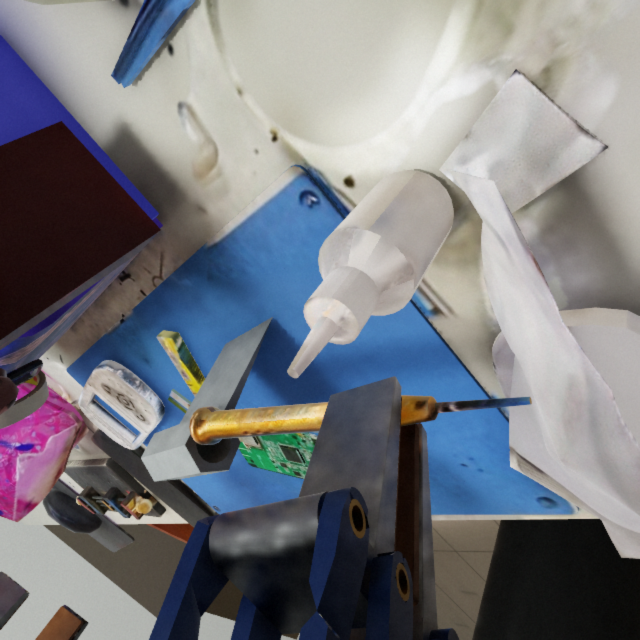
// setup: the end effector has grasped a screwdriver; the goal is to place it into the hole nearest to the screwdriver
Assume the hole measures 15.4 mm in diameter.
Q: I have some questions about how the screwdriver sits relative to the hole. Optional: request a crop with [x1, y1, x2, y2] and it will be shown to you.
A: [120, 320, 310, 510]
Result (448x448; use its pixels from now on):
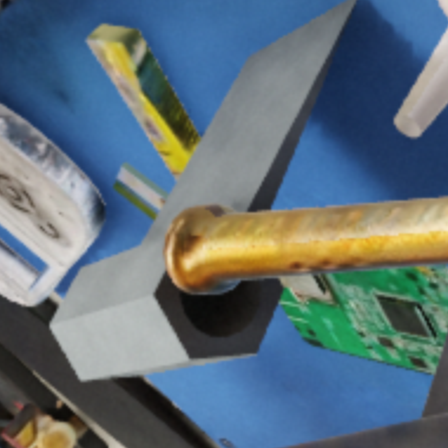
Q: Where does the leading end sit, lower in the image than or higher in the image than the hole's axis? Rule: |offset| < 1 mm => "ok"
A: higher
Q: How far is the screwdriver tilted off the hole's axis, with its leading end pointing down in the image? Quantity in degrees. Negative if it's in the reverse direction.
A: -9
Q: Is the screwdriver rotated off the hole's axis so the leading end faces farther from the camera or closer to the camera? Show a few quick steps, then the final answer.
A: Leading end at [193, 250]
50 mm back along its center line: [417, 233]
If it were straight, that would be at [350, 196]
The difference has a component of 62.2 px farther from the camera
At about 5.7 px/mm, that's 62.2 / 5.7 = 10.9 mm
Its rear end leans asin(10.9 / 50) = 13° that way, so its leading end points closer to the camera
Final answer: closer
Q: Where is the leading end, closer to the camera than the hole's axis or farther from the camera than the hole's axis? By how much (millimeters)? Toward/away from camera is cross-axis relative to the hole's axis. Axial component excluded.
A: closer, 5.1 mm
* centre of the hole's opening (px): [221, 291]
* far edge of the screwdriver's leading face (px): [226, 239]
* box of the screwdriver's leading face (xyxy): [157, 206, 226, 294]
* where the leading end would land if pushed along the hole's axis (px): [183, 253]
